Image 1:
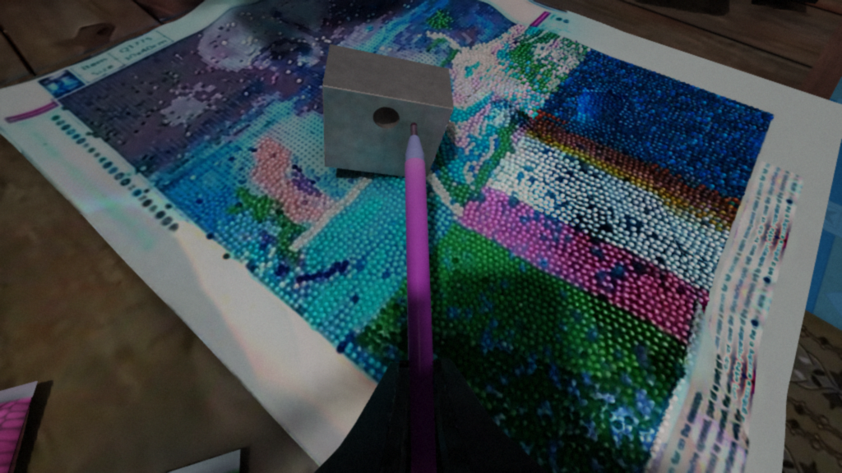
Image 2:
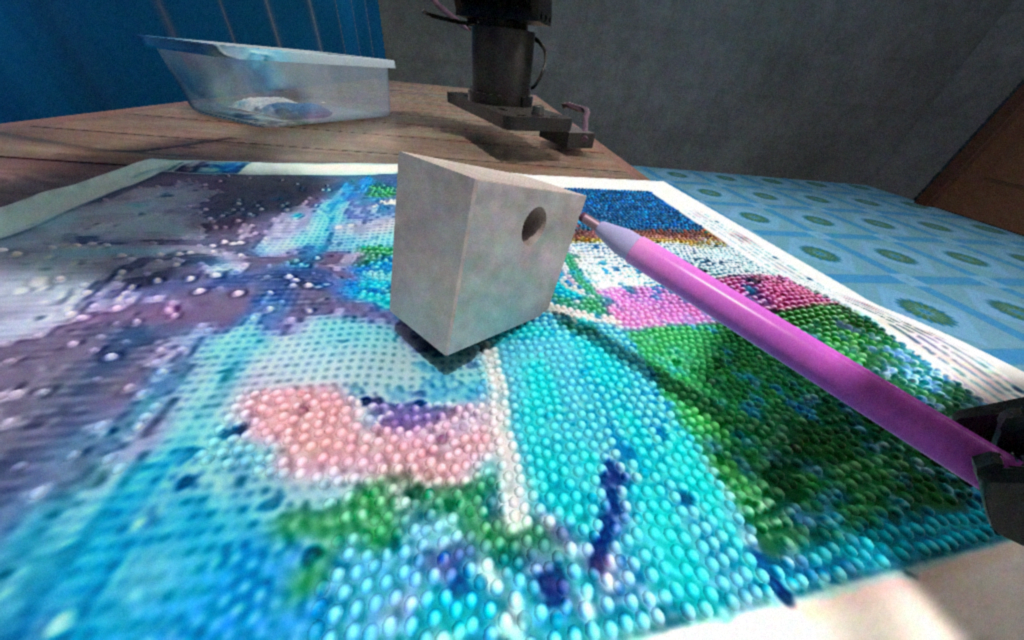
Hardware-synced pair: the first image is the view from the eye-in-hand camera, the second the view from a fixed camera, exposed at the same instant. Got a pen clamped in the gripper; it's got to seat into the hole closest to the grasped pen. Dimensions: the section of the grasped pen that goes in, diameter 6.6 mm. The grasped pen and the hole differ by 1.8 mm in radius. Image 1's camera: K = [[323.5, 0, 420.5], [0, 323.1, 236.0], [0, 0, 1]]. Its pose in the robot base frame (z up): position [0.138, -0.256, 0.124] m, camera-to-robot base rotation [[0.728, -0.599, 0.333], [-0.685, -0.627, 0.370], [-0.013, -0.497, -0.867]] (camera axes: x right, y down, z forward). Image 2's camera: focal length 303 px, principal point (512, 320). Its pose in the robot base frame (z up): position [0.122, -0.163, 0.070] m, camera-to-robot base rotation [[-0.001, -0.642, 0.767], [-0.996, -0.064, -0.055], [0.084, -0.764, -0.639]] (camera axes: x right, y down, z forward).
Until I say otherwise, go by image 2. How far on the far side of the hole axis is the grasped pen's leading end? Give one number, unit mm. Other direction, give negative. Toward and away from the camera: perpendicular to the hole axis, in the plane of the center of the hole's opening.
8.6
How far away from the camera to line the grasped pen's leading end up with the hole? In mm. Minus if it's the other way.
-8.6
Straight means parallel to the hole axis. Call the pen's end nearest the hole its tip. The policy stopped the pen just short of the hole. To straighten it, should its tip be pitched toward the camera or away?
Its tip should be pitched away from the camera.
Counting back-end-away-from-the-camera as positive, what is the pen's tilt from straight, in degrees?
4 degrees
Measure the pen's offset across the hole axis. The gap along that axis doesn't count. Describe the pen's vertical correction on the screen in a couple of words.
Move it down
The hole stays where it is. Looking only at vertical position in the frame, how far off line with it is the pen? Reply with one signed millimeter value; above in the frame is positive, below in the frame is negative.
+6.7 mm
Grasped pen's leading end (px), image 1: (413, 124)
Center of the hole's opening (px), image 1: (386, 118)
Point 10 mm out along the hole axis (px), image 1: (385, 136)
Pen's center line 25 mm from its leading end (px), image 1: (415, 184)
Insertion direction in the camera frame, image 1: [-0.04, -0.87, 0.50]
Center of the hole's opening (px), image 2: (534, 227)
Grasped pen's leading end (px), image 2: (581, 216)
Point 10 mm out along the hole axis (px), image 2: (566, 240)
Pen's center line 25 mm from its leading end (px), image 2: (665, 268)
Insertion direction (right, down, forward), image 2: [-0.75, -0.47, 0.46]
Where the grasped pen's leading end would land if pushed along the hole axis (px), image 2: (559, 208)
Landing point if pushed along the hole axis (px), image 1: (413, 111)
